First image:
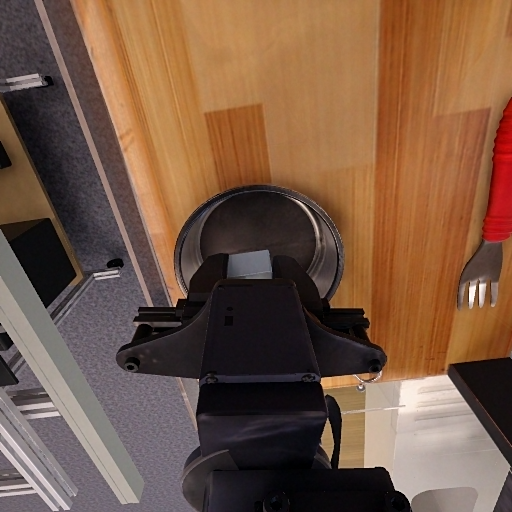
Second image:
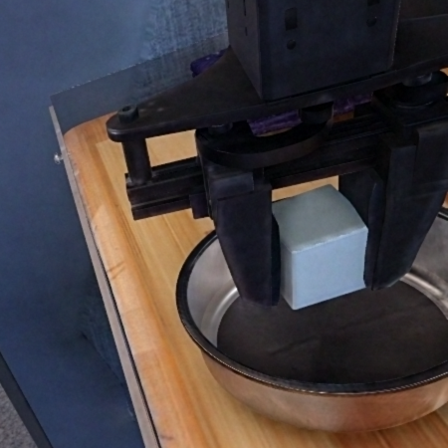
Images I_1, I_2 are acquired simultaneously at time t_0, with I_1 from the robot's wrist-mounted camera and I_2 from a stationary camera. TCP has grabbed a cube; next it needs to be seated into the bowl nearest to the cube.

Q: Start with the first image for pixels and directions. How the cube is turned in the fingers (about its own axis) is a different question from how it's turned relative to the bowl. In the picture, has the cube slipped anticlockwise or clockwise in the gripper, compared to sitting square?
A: anticlockwise

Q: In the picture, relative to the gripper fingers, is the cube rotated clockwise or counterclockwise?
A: It's rotated counterclockwise.

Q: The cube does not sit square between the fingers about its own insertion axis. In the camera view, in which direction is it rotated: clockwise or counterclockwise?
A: Counterclockwise

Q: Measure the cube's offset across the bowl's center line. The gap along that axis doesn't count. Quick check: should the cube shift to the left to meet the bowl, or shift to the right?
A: It should shift to the right.

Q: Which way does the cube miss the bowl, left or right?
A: left

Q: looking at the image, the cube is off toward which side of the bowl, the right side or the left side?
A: the left side
